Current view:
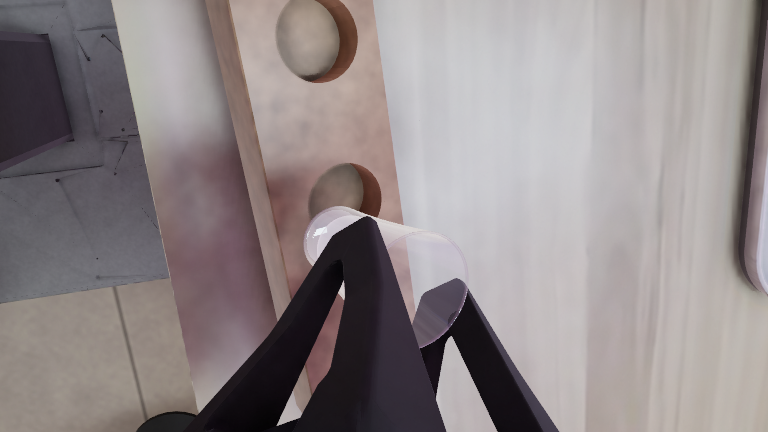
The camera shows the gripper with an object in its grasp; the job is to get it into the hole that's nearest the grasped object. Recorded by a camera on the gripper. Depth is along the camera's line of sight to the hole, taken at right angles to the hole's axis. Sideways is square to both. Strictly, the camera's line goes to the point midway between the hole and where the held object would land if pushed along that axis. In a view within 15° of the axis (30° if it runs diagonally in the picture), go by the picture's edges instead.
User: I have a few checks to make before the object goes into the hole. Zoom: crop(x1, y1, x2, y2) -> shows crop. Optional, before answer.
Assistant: crop(240, 140, 490, 390)
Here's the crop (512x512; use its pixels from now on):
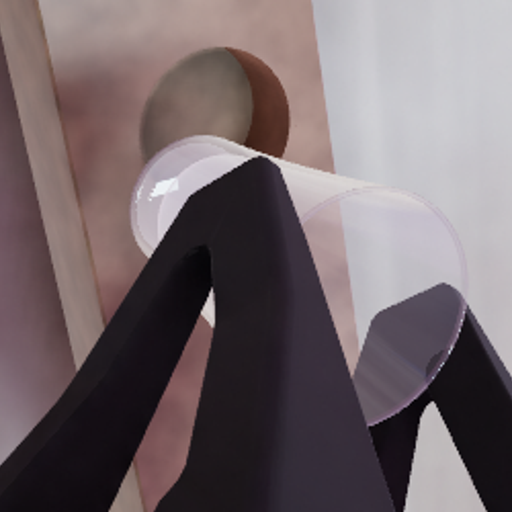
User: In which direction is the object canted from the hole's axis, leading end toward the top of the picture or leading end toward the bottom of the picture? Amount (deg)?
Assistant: 1 deg up
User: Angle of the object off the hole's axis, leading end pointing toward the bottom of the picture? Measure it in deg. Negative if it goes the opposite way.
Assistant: -1
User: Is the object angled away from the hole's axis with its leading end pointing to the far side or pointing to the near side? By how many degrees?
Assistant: 1 deg to the near side
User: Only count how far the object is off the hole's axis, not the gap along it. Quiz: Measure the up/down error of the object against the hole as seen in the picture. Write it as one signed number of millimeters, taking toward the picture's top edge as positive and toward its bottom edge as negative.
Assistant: -12.9 mm
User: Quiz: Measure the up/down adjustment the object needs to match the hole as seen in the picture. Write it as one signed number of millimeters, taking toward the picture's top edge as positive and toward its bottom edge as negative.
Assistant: +12.9 mm
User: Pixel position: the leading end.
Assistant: (193, 202)
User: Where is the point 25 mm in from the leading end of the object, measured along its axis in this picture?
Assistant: (260, 246)
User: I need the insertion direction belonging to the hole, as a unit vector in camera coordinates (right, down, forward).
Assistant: [-0.47, -0.22, 0.85]
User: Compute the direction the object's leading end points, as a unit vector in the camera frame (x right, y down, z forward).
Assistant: [-0.48, -0.23, 0.85]
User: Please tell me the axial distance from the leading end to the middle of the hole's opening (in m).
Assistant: 0.0047
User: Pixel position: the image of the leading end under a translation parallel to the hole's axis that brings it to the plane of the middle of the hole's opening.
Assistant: (182, 195)
